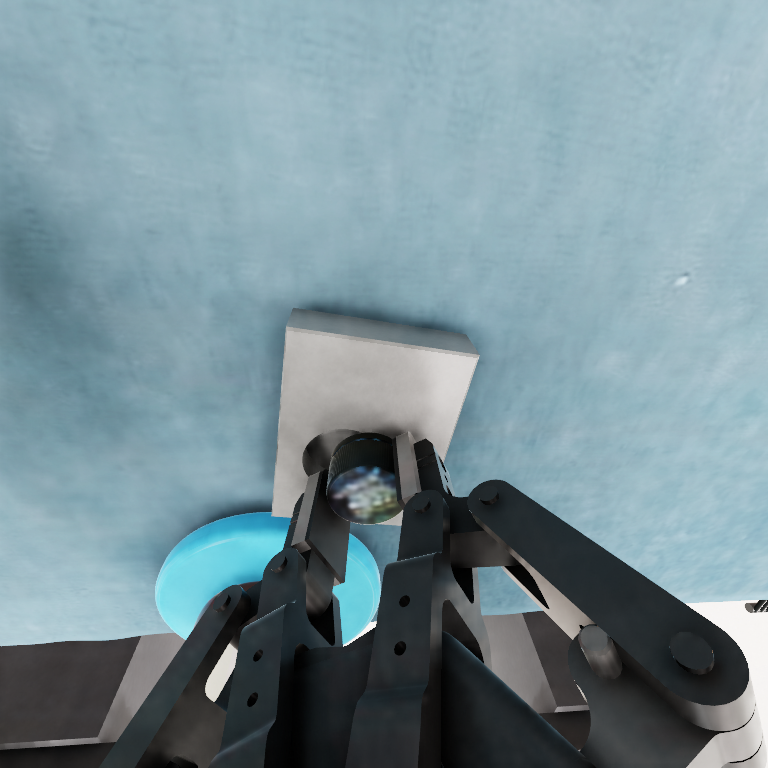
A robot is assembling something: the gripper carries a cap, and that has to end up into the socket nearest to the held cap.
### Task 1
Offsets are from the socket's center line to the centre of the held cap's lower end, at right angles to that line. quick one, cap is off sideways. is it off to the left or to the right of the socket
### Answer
to the right
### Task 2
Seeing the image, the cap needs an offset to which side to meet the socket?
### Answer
The left
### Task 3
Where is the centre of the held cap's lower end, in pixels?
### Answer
x=368, y=462
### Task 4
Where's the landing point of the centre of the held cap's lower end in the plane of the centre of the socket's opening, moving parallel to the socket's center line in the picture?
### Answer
x=368, y=461
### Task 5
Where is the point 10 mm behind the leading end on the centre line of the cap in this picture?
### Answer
x=369, y=480
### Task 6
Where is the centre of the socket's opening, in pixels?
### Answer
x=344, y=462
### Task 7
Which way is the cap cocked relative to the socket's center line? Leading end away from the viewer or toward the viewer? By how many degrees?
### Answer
0 degrees
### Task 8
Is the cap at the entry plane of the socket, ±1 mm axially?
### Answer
Yes
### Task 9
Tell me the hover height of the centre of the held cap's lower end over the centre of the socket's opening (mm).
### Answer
1 mm
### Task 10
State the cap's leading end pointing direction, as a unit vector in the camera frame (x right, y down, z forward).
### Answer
[-0.06, -0.49, 0.87]
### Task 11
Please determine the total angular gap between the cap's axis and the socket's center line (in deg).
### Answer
1 degree
